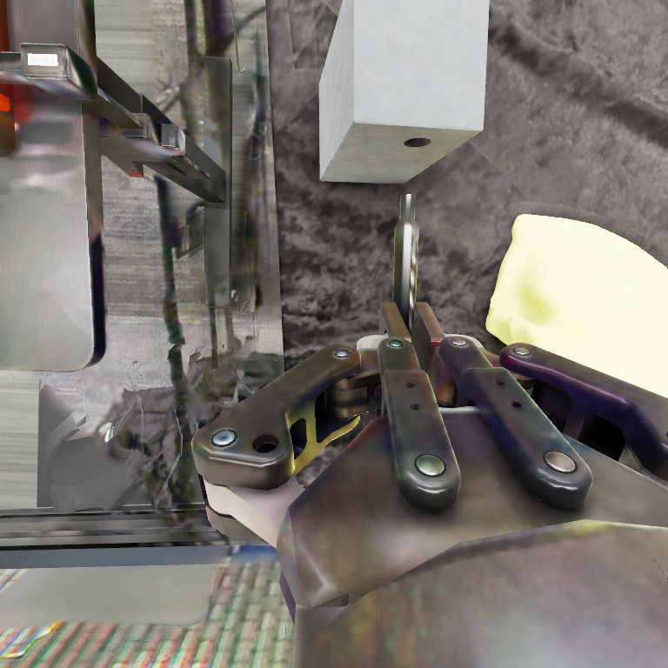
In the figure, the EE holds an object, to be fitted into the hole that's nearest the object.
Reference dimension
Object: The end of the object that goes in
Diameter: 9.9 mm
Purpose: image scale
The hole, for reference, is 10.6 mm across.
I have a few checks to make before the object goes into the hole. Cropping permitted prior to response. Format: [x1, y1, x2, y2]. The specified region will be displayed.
[350, 120, 510, 280]
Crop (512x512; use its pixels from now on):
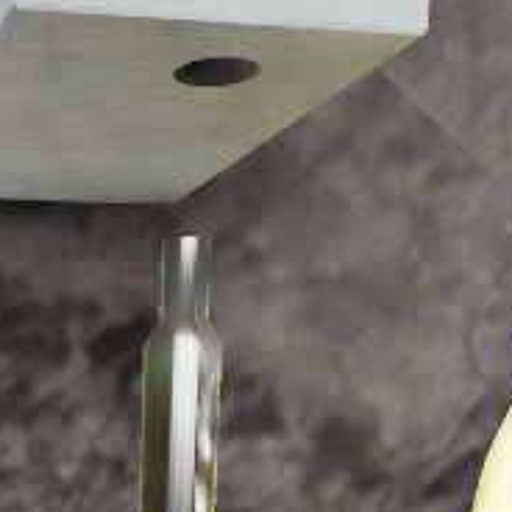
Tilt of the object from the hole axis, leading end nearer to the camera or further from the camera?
Nearer
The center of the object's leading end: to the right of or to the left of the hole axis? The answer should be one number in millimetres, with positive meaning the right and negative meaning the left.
-3
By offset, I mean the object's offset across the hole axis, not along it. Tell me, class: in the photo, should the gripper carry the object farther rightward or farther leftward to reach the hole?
It should carry it farther rightward.
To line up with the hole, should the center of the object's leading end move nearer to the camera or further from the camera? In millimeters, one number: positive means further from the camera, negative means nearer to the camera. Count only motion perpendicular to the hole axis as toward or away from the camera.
-2
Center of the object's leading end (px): (186, 240)
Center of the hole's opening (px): (216, 72)
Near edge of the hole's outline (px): (217, 57)
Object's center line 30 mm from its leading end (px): (177, 475)
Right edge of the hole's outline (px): (260, 69)
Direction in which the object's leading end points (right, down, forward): [0.00, -0.98, -0.22]
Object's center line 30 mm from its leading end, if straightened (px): (181, 475)
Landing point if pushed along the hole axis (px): (190, 80)
